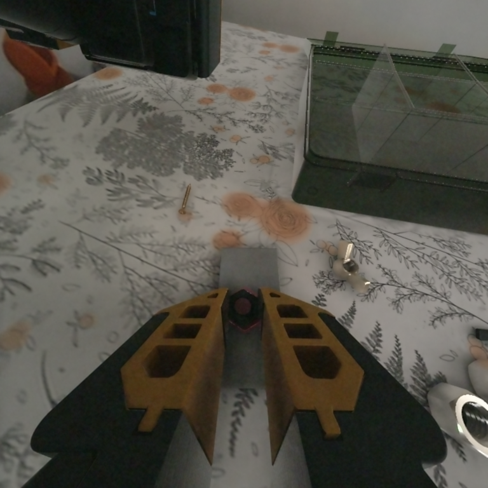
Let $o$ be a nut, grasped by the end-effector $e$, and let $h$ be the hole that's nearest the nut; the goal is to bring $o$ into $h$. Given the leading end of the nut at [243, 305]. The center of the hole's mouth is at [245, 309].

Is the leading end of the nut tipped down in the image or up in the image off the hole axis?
up
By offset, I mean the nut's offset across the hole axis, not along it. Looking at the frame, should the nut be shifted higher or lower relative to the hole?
Lower
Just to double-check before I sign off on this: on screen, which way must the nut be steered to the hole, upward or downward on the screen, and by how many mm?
Downward, 1.8 mm
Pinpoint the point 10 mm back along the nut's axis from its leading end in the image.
[242, 307]
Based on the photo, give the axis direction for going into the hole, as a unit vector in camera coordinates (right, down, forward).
[-0.03, 0.42, 0.90]
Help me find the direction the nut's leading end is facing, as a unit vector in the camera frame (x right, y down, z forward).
[0.01, 0.26, 0.96]
